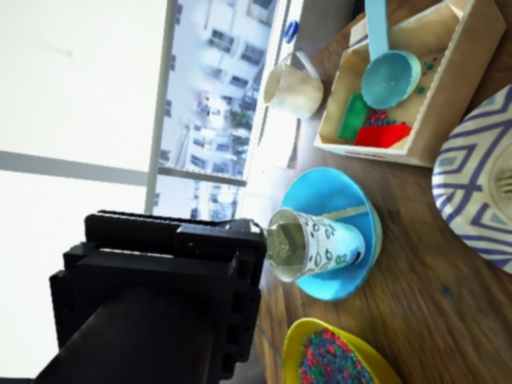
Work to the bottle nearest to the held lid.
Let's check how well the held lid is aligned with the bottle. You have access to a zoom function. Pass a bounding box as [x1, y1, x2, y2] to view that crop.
[220, 190, 320, 290]
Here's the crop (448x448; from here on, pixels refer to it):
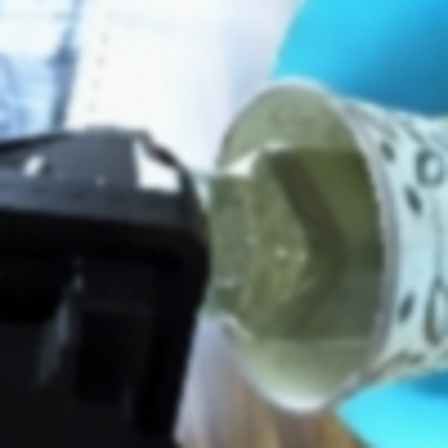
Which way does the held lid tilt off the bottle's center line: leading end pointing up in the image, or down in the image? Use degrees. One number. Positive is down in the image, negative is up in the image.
-9
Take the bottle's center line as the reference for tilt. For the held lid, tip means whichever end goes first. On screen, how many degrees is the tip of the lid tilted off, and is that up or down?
9°, up
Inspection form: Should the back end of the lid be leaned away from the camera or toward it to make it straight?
The back end should be leaned 7° away from the camera.
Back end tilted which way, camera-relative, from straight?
Toward the camera.
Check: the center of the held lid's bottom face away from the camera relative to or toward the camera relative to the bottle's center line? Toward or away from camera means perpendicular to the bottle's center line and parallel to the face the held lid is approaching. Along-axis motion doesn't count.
Toward
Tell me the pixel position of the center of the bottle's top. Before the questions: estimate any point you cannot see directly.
[184, 241]
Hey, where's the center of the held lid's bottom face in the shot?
[153, 235]
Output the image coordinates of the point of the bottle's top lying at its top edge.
[184, 166]
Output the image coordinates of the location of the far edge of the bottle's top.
[152, 241]
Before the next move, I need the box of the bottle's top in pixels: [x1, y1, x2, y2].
[152, 167, 221, 321]
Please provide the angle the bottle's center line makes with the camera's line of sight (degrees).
62
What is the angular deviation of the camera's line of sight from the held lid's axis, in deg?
58
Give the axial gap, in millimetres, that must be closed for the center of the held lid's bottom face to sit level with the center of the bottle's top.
15.9 mm
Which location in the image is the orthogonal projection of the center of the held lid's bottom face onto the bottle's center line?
[128, 241]
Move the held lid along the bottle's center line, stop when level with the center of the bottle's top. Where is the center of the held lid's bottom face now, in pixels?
[212, 236]
